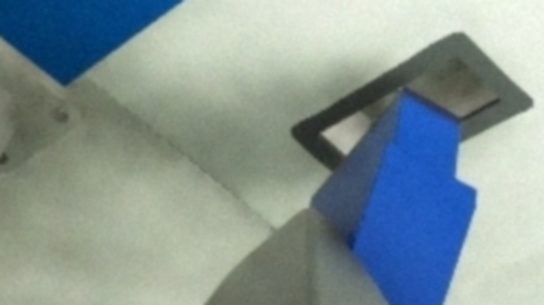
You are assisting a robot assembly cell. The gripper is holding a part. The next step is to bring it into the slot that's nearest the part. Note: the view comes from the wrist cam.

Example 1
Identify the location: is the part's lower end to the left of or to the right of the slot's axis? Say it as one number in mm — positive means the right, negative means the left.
-2
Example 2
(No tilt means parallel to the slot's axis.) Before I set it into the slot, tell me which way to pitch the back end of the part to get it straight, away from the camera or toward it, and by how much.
Away from the camera by 4°
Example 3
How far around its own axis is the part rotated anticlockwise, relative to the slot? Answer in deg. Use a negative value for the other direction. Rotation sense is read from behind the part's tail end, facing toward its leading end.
+18
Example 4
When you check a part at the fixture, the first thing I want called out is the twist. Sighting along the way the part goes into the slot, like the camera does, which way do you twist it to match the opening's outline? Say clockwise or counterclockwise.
clockwise
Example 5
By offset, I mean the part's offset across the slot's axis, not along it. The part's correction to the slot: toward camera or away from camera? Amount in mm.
Away from camera, 1 mm.
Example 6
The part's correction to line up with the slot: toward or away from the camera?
Away
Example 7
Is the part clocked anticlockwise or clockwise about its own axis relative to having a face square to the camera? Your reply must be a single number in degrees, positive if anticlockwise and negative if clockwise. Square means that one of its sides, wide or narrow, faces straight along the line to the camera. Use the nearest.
-24
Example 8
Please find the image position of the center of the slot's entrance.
(406, 118)
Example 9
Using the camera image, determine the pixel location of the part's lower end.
(383, 159)
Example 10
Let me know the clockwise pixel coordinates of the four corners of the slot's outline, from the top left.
(315, 135), (457, 54), (502, 101), (361, 175)
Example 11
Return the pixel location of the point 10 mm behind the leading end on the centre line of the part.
(370, 232)
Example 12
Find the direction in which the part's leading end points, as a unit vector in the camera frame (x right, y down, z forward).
[0.13, -0.60, 0.79]
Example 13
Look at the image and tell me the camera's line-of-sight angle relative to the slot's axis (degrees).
44°
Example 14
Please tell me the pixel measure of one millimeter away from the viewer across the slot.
7.0
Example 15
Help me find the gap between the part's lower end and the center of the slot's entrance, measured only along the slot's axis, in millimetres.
7 mm
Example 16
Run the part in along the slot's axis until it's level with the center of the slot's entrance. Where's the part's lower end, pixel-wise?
(391, 111)
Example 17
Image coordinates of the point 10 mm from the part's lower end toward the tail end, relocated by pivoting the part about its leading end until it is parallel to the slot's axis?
(371, 237)
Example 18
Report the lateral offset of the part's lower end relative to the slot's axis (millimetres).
2 mm
